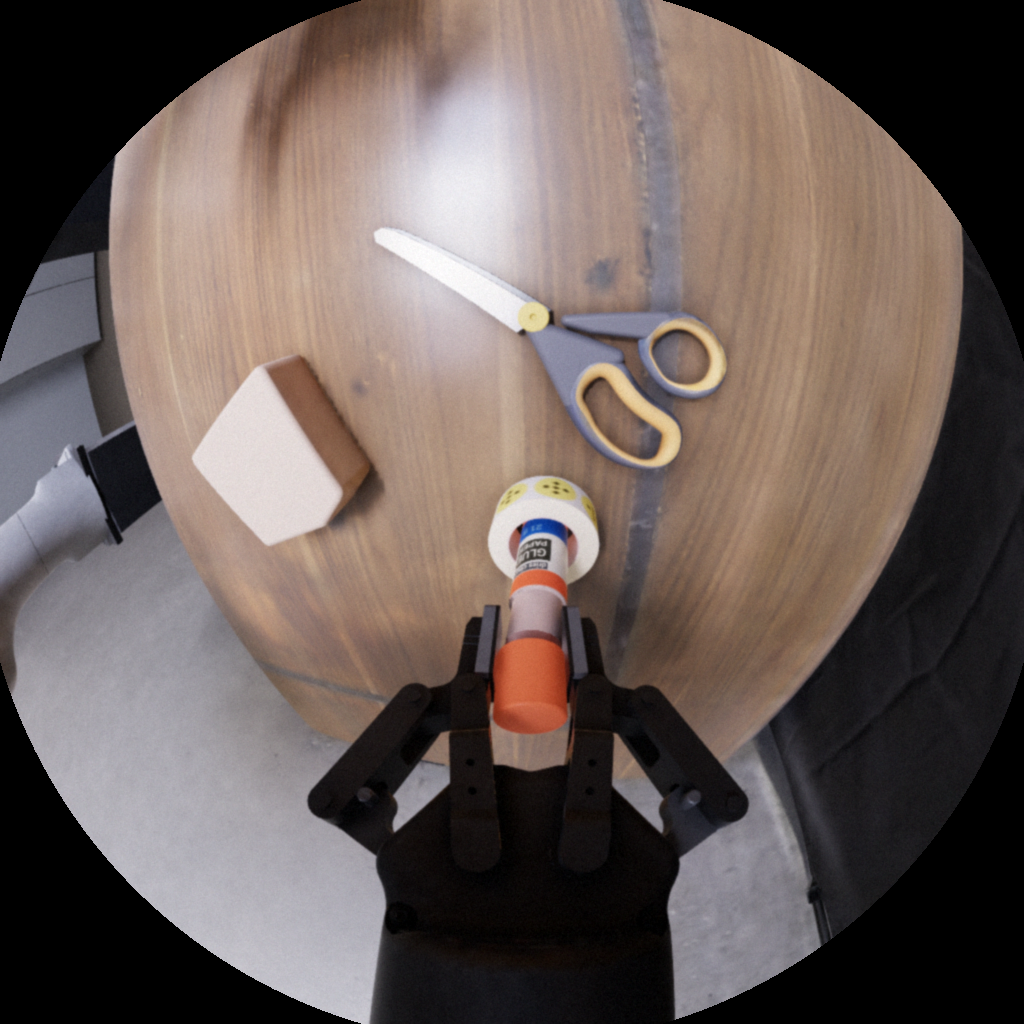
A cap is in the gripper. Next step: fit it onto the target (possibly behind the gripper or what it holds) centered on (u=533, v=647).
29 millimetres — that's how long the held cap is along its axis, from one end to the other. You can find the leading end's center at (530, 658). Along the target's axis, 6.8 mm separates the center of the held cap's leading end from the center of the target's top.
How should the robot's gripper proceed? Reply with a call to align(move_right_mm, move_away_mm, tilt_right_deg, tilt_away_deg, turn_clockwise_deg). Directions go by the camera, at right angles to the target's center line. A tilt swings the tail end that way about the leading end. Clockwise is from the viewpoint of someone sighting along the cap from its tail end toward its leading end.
align(0.6, 1.6, -5, 0, 0)
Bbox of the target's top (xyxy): [504, 629, 562, 663]
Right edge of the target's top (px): (562, 650)
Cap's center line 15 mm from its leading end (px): (530, 689)
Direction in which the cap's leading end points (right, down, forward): [0.04, -0.53, 0.85]
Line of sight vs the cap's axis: 55 degrees
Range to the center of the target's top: 15.7 cm
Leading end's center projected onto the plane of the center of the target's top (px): (532, 645)
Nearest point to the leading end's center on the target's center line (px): (532, 660)
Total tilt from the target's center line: 5 degrees
